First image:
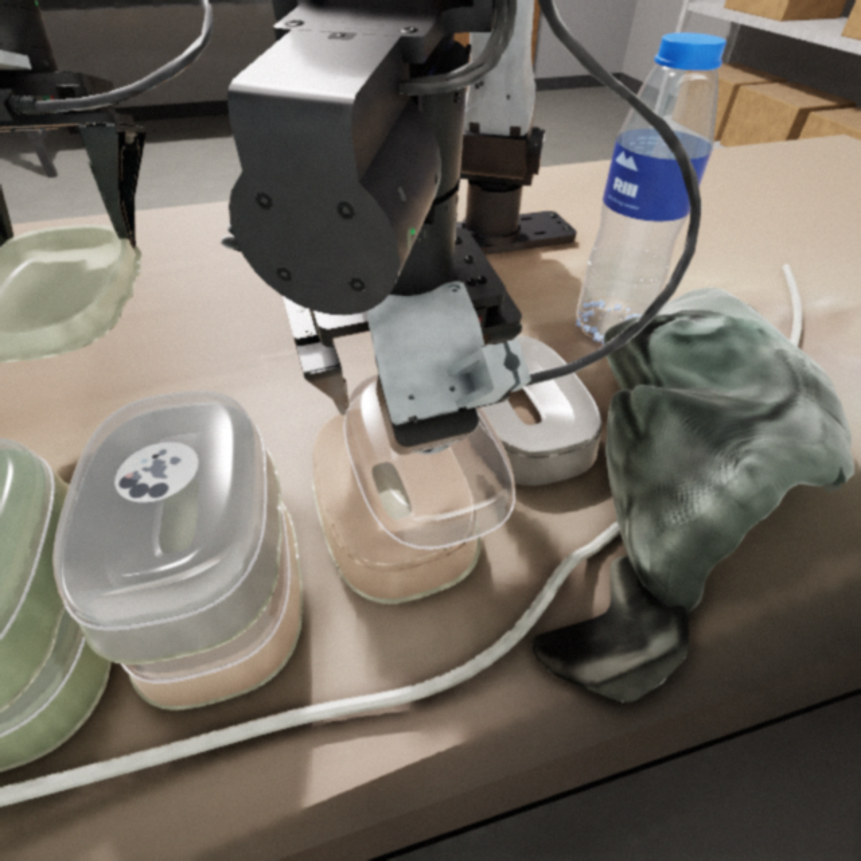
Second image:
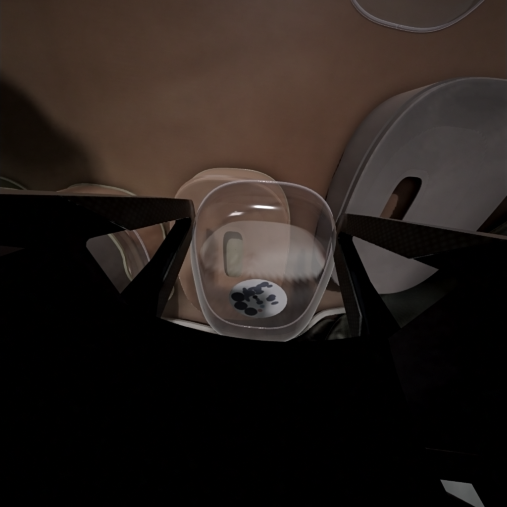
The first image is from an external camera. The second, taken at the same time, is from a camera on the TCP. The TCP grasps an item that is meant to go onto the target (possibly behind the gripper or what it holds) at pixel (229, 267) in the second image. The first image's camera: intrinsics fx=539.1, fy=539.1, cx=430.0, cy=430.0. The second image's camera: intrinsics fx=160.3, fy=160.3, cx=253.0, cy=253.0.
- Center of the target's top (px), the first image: [390, 472]
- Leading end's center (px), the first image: [425, 452]
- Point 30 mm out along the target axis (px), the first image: [387, 440]
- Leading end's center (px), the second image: [258, 277]
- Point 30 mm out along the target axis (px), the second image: [221, 294]
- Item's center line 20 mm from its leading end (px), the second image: [257, 297]
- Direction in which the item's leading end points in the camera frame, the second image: [0.07, -0.57, 0.82]
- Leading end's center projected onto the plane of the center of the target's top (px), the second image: [259, 269]
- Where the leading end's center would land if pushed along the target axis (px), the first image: [425, 462]
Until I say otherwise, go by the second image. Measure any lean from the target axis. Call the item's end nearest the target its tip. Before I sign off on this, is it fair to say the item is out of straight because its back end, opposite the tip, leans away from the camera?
Yes
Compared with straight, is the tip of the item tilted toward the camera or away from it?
The tip is tilted 3.7° toward the camera.
